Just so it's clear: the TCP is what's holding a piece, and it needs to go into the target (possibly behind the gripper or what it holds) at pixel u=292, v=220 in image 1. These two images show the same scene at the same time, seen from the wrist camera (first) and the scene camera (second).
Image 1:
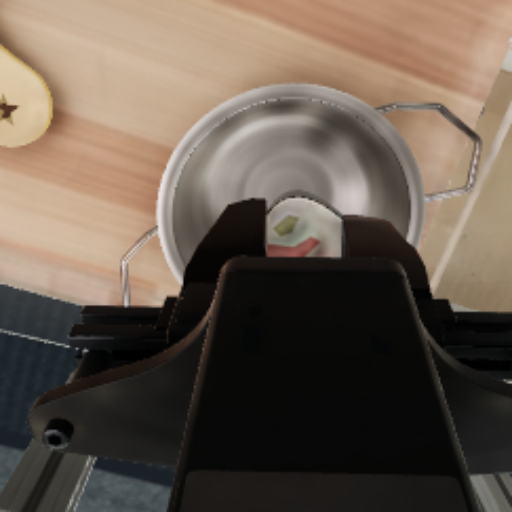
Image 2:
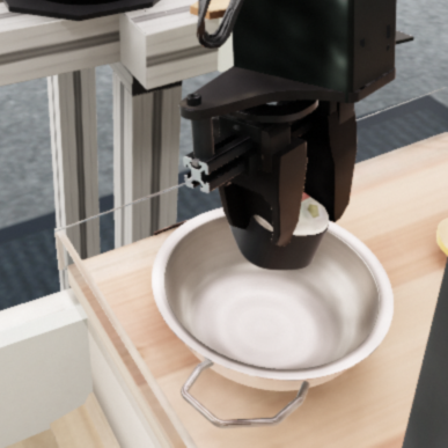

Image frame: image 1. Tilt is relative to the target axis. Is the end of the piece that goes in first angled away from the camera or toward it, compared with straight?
away
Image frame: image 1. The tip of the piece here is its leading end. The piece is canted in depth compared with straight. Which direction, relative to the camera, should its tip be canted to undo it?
Toward the camera
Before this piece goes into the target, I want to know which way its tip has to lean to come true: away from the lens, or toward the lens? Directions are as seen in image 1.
Toward the lens
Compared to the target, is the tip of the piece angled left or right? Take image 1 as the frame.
Right.
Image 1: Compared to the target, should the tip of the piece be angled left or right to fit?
Left.
